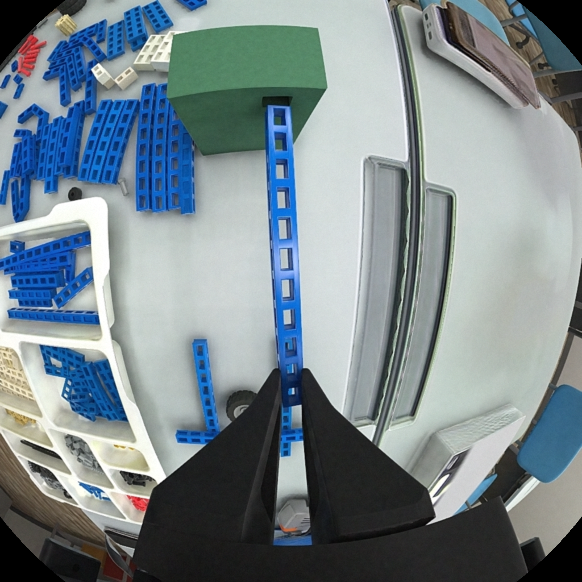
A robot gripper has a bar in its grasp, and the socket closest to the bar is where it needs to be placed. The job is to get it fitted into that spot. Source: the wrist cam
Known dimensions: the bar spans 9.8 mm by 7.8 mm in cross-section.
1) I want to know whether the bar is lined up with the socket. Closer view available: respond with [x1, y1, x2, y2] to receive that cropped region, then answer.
[220, 80, 320, 180]
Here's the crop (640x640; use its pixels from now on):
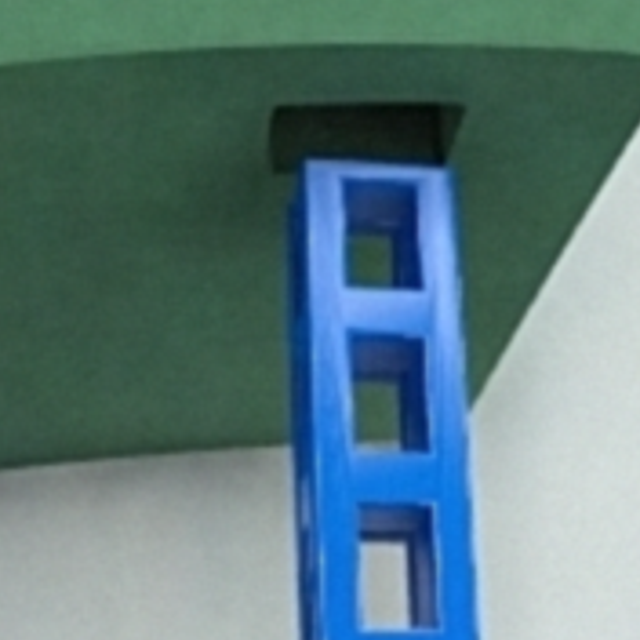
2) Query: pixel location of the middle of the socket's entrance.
(362, 138)
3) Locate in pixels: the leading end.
(367, 188)
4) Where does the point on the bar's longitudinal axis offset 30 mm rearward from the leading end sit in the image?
(385, 598)
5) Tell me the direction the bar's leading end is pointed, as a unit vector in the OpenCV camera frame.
[-0.05, -0.98, -0.17]
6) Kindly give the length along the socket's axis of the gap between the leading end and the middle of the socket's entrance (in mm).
2.7 mm
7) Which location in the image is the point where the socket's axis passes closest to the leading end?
(364, 173)
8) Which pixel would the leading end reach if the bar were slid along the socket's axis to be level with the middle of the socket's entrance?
(365, 154)
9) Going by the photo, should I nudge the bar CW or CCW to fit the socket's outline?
Nudge it 4.3° CCW.
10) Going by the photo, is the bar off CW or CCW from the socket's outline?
It's off 4.3° CW.
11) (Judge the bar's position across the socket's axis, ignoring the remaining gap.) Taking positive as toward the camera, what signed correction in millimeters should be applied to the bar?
+2.4 mm
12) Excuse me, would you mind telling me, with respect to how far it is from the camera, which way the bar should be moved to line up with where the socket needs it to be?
Nearer the camera
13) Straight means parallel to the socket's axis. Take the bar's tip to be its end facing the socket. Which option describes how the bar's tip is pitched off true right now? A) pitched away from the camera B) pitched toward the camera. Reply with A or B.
A
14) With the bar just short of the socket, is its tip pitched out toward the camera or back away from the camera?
Back away from the camera
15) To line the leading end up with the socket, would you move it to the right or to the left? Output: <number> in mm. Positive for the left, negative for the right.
+0.1
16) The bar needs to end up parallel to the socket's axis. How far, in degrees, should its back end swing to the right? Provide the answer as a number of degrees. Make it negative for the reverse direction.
+1.5
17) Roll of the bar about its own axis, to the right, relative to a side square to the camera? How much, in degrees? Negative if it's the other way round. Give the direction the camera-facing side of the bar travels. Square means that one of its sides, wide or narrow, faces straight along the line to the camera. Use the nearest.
+11.8
